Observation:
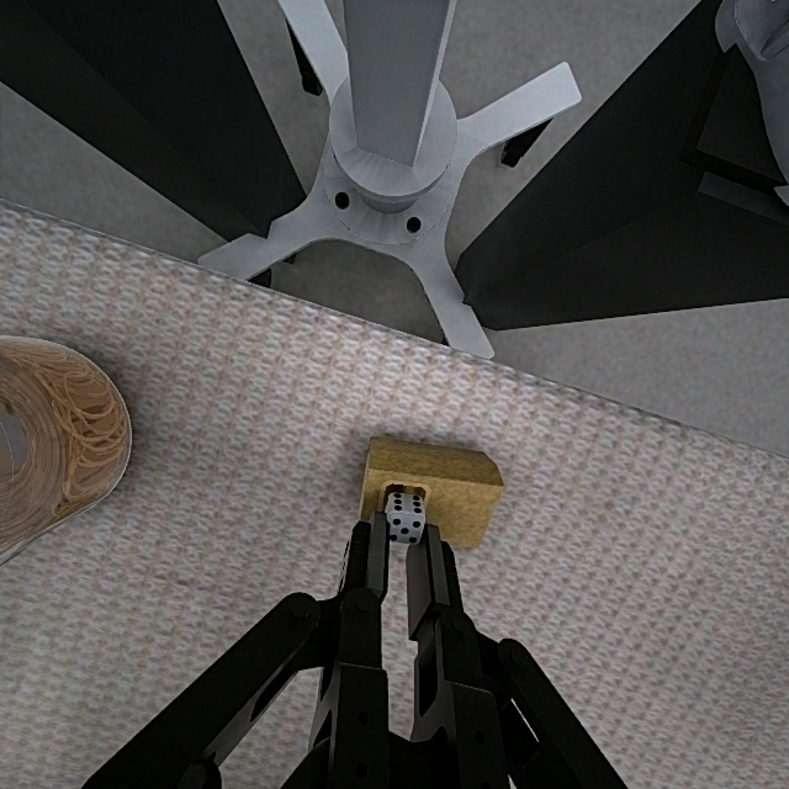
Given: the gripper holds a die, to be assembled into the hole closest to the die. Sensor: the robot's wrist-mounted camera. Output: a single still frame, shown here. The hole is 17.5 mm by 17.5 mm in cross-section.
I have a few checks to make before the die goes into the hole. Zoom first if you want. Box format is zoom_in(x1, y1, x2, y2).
zoom_in(320, 450, 450, 580)
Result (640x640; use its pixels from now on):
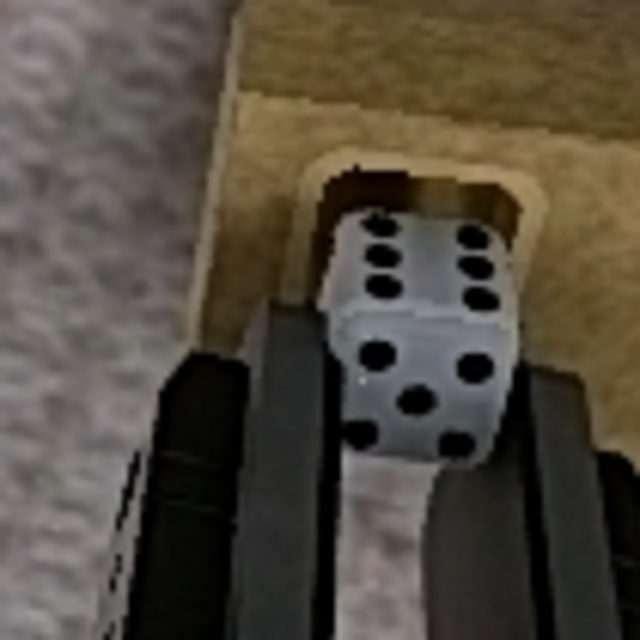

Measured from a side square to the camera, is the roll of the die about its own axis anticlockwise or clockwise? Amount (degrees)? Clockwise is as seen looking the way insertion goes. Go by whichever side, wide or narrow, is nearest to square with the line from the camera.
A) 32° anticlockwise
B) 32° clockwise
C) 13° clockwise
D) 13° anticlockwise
C

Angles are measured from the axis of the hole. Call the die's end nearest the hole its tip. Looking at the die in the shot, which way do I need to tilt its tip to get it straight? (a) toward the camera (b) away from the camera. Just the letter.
a

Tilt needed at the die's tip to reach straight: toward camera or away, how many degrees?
Toward, 8°

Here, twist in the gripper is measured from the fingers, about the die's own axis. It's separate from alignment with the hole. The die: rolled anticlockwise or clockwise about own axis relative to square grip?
Anticlockwise
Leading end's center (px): x=408, y=276
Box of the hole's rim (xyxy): [297, 163, 529, 330]
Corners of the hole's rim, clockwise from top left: x=328, y=163, x=529, y=188, x=488, y=330, x=297, y=308
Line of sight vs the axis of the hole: 45°
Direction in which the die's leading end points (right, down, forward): [-0.02, -0.38, 0.93]
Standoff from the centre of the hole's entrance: 3.1 mm
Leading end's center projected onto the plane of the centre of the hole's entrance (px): x=408, y=250
